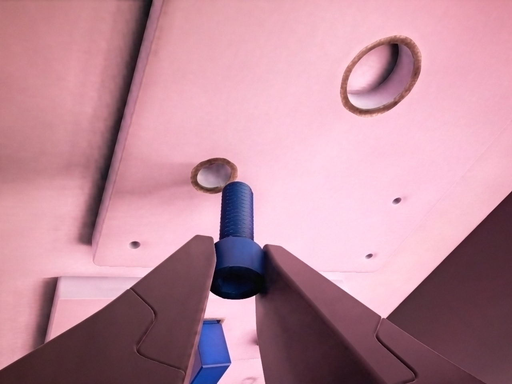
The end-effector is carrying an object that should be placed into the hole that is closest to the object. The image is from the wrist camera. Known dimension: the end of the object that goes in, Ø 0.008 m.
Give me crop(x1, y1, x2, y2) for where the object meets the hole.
crop(140, 100, 330, 290)
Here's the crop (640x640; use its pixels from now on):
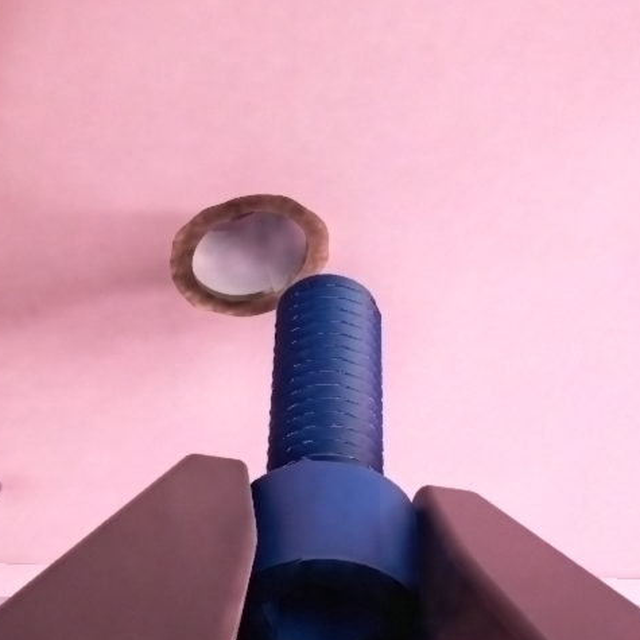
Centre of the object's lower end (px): [328, 313]
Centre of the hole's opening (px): [250, 257]
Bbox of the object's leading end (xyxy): [276, 273, 381, 350]
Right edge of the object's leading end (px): [380, 304]
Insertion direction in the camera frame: [-0.29, -0.68, 0.68]
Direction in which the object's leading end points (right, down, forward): [-0.02, -0.69, 0.73]
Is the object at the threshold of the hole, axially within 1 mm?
No
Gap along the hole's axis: 7 mm
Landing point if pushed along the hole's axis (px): [305, 250]
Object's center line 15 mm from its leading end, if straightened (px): [383, 459]
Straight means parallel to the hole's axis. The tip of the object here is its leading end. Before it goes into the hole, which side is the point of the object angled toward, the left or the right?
It's angled toward the right.
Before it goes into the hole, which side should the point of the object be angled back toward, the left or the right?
It should be angled back toward the left.
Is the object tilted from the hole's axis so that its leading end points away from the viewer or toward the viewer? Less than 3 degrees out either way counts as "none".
Away
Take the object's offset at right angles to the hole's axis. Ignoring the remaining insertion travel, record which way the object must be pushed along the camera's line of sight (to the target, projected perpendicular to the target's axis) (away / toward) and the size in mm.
Toward, 1 mm
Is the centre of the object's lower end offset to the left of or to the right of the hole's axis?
Right
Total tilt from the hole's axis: 16 degrees
